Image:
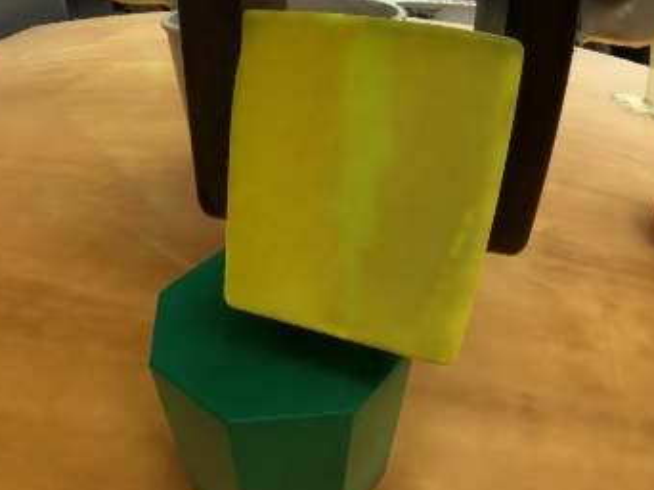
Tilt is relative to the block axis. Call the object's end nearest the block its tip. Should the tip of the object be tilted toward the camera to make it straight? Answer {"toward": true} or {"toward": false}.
{"toward": false}
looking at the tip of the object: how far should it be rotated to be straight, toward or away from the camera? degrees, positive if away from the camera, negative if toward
+14°
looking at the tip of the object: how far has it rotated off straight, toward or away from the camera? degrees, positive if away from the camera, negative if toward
-14°
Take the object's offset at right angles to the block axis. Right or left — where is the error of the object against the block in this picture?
Right
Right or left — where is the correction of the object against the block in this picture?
Left
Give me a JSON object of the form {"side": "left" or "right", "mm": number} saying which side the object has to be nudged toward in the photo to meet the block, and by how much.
{"side": "left", "mm": 9.5}
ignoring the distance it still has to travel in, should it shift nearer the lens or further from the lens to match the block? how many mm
further from the lens, 1.0 mm
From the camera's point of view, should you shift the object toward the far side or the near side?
The far side
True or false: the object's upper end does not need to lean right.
true
